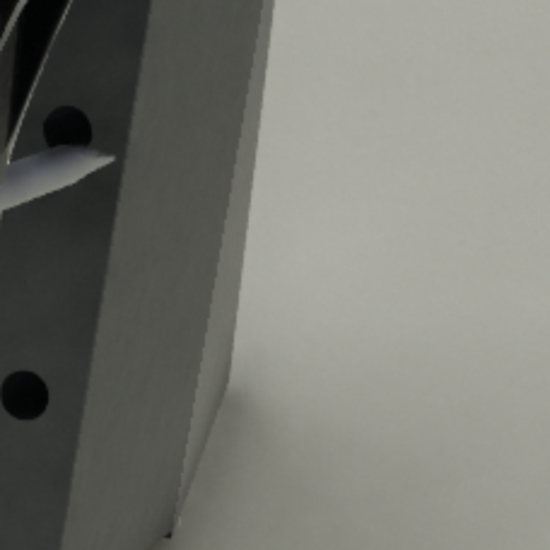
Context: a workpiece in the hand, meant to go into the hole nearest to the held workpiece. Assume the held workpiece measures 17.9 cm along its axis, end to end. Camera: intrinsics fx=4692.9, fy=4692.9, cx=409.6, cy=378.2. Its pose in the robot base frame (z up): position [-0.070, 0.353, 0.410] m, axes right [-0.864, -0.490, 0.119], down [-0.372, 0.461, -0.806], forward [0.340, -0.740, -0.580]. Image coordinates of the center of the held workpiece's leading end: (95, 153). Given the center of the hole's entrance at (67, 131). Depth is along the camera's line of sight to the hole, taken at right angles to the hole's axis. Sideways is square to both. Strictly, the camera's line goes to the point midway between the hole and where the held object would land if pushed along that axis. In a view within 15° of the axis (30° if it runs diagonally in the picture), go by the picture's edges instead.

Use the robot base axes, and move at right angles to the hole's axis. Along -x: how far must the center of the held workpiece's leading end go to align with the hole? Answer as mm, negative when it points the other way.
-6.8
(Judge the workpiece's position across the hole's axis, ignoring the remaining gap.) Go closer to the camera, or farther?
Farther.
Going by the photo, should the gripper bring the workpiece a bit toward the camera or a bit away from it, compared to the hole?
A bit away from the camera, 5.7 mm.
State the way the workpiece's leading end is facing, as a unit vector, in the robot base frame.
[0.17, -0.91, -0.39]
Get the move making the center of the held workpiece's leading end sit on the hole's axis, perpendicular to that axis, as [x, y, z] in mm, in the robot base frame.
[6.8, 1.3, -0.3]
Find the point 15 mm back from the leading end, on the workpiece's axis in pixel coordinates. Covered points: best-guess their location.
(57, 167)
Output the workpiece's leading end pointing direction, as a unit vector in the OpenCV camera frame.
[0.25, -0.16, 0.95]
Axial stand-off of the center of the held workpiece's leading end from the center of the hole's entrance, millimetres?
8.8 mm
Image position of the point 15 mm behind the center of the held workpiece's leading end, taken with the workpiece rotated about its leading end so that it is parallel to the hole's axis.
(56, 170)
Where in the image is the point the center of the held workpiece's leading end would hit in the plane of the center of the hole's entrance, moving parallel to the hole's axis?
(117, 143)
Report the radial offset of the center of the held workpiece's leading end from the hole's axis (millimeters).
6.9
